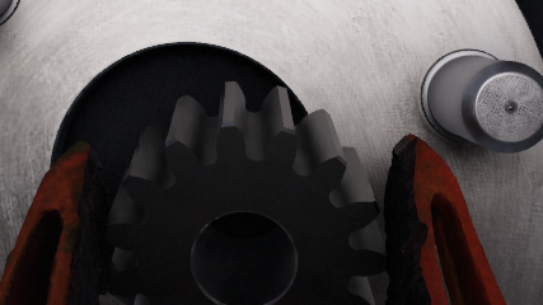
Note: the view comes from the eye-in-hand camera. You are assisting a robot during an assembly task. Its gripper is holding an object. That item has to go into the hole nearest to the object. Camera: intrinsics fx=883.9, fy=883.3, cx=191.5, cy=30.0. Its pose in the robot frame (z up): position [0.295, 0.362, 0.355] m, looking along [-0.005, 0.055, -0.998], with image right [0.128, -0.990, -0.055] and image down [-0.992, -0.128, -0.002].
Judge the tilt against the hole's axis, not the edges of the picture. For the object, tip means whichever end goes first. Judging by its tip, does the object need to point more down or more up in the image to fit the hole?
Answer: down

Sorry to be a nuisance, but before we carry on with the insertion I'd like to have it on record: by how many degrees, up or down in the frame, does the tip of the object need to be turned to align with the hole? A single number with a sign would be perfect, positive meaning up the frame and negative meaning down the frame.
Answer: -10.7°

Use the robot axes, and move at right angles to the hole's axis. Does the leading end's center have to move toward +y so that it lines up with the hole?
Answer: Yes

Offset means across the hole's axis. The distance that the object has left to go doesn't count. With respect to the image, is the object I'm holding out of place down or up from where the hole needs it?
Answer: down

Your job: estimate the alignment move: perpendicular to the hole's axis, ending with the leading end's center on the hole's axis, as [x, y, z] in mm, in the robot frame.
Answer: [0.3, 10.7, 0.0]

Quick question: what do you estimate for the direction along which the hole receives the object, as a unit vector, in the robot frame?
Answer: [0.00, 0.00, -1.00]
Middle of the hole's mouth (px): (186, 180)
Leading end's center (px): (243, 197)
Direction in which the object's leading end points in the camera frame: [0.06, -0.18, 0.98]

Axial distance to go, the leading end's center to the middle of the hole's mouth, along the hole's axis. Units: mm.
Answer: Can't tell exactly when looking along the axis: roughly 0 to 15 mm. A look from the side would help.
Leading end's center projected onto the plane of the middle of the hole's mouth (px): (243, 189)
